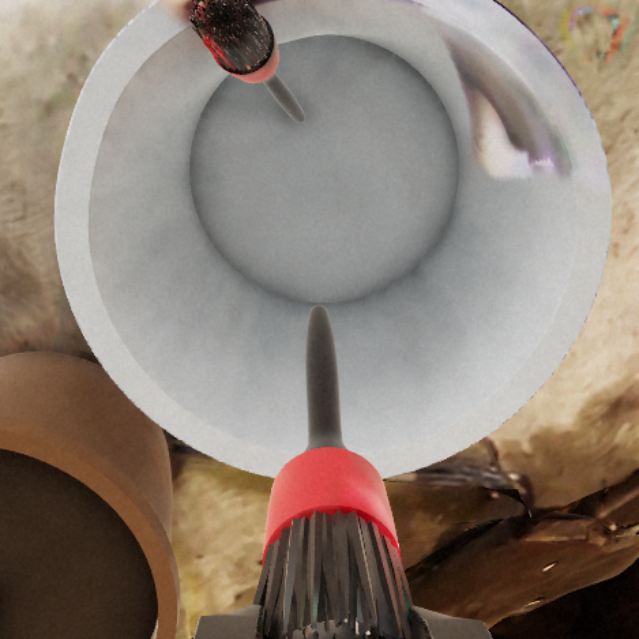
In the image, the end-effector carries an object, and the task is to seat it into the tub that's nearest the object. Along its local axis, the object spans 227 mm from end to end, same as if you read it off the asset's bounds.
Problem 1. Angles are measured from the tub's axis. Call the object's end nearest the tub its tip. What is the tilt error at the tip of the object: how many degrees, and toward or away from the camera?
1.6° toward the camera
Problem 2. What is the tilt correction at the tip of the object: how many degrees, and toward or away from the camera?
1.6° away from the camera
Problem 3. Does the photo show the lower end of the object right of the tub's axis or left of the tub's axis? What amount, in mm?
9.2 mm left
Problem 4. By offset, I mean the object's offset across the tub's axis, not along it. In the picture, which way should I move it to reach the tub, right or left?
right
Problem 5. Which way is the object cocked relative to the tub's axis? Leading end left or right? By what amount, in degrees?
0.2° right
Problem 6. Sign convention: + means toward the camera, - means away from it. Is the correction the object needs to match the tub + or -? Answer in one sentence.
The correction is +.
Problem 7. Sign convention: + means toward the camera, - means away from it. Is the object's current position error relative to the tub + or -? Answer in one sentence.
The error is -.
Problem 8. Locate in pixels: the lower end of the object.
(318, 309)
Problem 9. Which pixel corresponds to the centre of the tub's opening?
(334, 235)
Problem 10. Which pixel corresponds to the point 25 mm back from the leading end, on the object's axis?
(320, 333)
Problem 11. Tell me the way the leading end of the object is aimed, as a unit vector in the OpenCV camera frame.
[-0.02, -0.36, 0.93]
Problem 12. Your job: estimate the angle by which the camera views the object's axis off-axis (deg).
20.4
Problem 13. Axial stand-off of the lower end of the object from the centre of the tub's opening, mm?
Unclear when looking along the axis: probably 25 to 69 mm. A look from the side would help.
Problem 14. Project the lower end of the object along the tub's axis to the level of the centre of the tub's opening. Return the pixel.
(317, 285)
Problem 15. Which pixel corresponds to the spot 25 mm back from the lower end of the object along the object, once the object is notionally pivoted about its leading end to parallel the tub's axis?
(320, 331)
